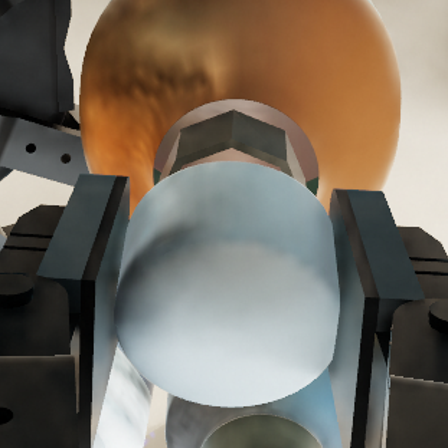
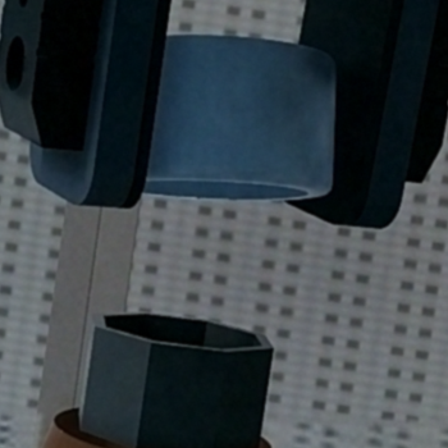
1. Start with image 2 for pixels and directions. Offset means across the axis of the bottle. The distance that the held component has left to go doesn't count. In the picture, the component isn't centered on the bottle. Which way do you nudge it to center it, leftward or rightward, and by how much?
Leftward, 1 mm

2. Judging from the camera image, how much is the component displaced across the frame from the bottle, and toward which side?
1 mm toward the right

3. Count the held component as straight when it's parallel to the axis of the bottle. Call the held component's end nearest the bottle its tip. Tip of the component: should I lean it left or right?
Left.

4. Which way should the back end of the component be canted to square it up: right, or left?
It should be canted right.

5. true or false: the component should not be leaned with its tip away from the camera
false

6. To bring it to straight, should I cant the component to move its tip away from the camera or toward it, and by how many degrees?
Tip away from the camera, 10.6°

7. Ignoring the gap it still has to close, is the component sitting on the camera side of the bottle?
Yes
